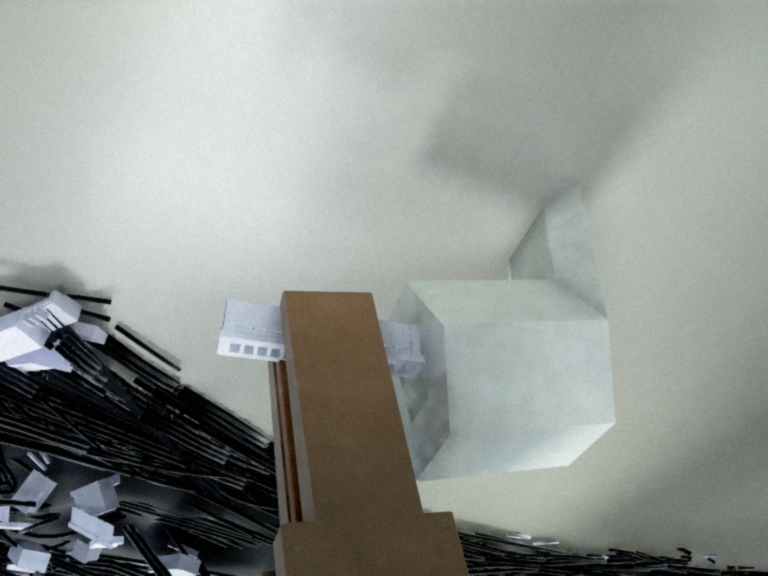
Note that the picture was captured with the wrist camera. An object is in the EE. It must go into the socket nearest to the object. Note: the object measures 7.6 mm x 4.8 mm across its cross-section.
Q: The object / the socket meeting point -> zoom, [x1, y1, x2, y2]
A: [250, 200, 520, 470]
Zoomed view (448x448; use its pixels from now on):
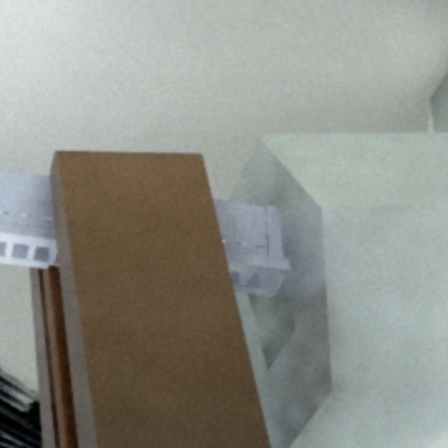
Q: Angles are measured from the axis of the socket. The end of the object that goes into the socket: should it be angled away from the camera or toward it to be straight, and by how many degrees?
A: Away from the camera, 7°
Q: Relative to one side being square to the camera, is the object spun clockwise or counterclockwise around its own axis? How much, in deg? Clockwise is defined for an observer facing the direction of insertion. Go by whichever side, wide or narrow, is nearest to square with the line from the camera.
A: counterclockwise, 36 degrees
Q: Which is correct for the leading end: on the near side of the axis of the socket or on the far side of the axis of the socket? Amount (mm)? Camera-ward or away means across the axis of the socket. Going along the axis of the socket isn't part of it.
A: near side, 5.3 mm
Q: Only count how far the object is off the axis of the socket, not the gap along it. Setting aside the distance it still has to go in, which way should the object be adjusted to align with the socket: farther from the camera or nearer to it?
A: Farther
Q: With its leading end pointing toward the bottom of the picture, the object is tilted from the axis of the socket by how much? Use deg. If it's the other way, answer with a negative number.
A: 10
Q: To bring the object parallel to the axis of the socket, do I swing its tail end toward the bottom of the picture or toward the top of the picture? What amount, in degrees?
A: down, 10 degrees
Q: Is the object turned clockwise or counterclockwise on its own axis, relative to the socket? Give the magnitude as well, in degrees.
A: counterclockwise, 2 degrees
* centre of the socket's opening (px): [267, 298]
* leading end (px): [281, 250]
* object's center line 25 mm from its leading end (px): [19, 216]
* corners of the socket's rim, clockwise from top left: [267, 225], [295, 329], [267, 371], [241, 271]
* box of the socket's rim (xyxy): [241, 225, 295, 371]
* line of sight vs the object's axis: 75 degrees
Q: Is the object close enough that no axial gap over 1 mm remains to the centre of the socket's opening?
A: yes
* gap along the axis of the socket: 0.5 mm
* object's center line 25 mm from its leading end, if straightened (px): [21, 262]
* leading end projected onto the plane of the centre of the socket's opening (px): [285, 250]
